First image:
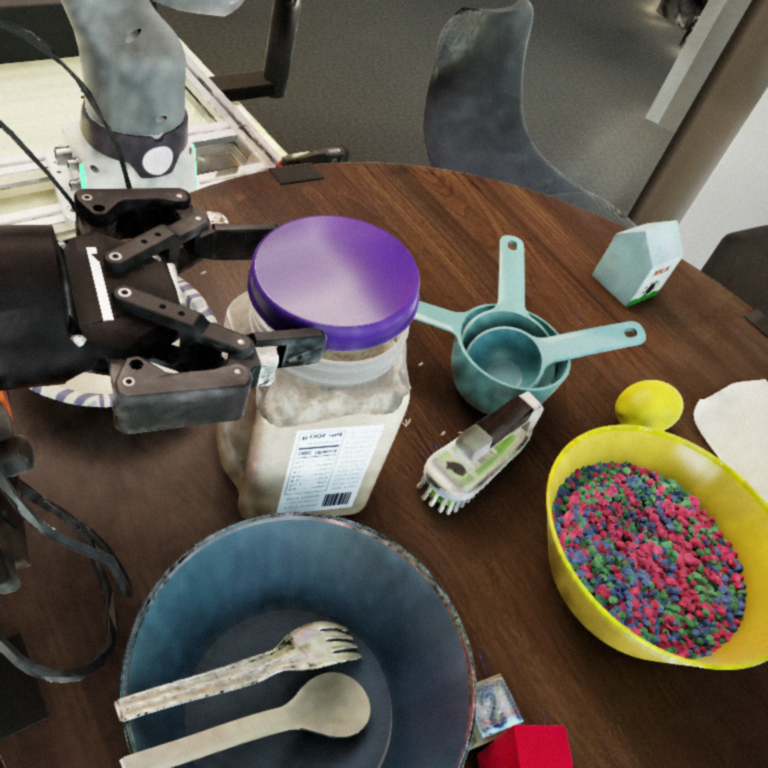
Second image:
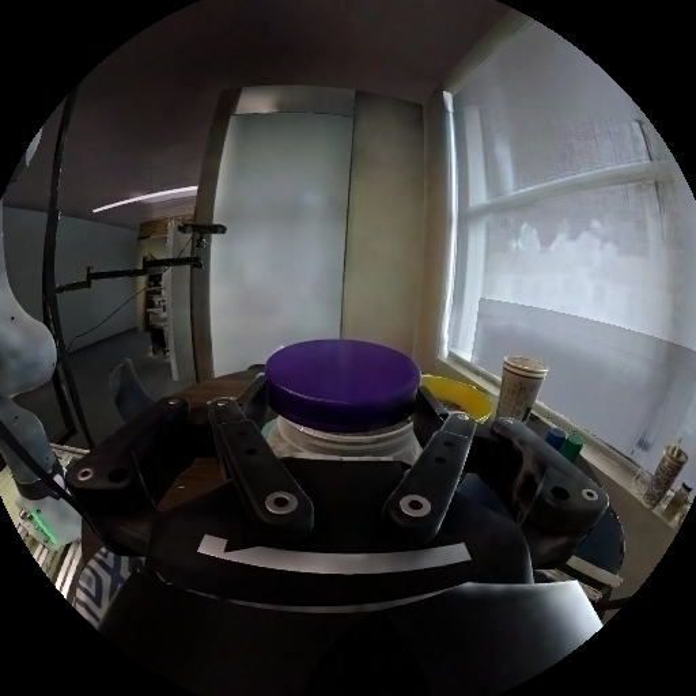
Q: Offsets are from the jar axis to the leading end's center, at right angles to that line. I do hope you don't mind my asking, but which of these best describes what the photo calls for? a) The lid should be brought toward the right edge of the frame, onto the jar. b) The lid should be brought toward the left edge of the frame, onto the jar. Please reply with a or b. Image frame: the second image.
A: a

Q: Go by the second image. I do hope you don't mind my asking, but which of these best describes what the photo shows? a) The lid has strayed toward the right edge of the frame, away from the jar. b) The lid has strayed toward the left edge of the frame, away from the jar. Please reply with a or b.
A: b

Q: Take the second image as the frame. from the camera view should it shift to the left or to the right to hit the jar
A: to the right

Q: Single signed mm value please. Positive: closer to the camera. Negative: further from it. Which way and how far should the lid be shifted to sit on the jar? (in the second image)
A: 0.9

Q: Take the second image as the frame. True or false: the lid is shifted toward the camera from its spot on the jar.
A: False

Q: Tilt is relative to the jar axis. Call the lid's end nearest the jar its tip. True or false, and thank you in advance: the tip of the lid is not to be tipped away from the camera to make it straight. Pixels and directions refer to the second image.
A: True

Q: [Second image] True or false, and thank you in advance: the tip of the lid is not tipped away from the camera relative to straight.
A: False

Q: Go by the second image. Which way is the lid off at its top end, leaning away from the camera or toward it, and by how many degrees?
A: Toward the camera, 6°
